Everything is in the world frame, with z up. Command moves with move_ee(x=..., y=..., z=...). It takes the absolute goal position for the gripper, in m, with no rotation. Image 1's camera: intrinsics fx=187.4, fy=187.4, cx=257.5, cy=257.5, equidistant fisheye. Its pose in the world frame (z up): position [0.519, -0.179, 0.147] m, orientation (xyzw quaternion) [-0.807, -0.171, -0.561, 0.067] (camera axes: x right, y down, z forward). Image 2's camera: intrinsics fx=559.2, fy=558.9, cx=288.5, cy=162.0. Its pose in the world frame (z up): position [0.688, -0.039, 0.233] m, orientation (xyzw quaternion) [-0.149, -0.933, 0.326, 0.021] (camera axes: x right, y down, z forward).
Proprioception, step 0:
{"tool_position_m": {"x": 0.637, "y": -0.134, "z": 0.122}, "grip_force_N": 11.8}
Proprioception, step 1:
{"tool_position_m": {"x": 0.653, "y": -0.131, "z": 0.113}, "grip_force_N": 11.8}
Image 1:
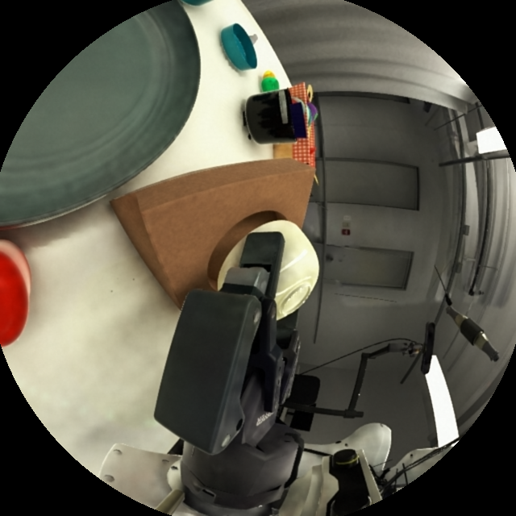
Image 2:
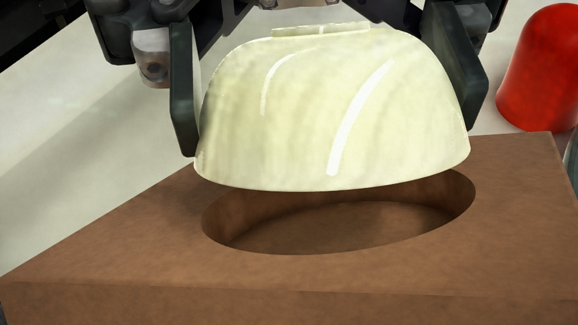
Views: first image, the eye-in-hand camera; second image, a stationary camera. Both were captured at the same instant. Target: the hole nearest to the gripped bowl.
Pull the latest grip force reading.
11.8 N
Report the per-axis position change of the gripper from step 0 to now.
{"x": 0.016, "y": 0.003, "z": -0.009}
